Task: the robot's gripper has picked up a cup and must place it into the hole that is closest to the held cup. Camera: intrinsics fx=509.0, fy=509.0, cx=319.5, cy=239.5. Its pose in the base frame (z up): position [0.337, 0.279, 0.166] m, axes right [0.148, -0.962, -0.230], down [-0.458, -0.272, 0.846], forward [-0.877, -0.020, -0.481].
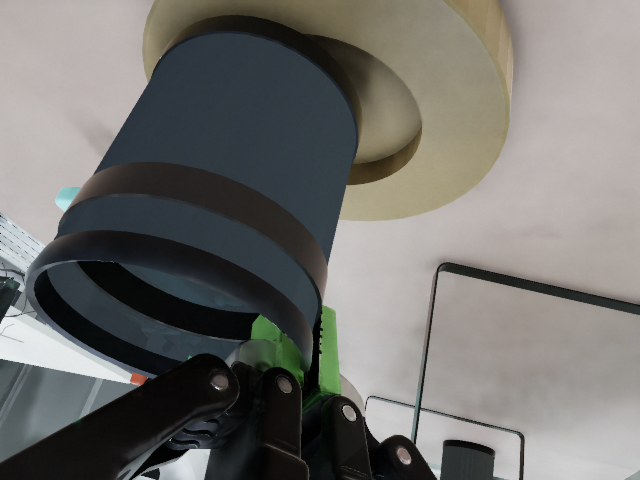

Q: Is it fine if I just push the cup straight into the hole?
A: No. Swing the cup's tail end 7° away from the camera, pivoting on its leading end. Move the cup 23 mm right and 2 mm away from the camera. Then push it straight in.

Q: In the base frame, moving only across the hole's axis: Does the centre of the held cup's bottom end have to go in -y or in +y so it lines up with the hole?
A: -y

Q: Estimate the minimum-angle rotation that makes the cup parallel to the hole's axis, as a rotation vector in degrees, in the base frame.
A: [-1, -7, 0]

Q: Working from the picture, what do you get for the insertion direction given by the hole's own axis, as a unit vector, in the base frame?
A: [0.00, 0.00, -1.00]

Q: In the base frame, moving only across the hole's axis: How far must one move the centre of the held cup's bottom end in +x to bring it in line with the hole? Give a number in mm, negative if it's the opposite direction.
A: -5

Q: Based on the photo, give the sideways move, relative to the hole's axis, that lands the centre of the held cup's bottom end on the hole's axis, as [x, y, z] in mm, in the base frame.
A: [-5.1, -22.4, 0.0]

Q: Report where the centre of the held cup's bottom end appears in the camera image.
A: [260, 111]

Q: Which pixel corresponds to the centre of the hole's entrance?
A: [318, 122]

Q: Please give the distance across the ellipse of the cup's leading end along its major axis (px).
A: 215

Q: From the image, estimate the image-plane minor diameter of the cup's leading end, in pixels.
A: 158

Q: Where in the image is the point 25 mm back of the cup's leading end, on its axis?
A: [242, 156]

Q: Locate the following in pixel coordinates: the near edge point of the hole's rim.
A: [351, 44]

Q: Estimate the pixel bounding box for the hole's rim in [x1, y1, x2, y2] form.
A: [219, 33, 422, 185]

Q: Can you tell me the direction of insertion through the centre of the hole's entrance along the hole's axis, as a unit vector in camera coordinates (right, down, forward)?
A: [0.23, -0.85, 0.48]

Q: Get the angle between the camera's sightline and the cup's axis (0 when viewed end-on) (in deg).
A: 43

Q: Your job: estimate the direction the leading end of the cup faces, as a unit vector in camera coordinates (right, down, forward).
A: [0.19, -0.79, 0.58]

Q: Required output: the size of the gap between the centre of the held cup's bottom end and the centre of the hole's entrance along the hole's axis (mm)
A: 8

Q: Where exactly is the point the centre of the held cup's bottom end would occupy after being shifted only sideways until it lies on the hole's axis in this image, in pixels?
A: [313, 136]

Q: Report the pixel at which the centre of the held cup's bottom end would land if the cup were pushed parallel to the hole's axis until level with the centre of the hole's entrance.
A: [265, 97]
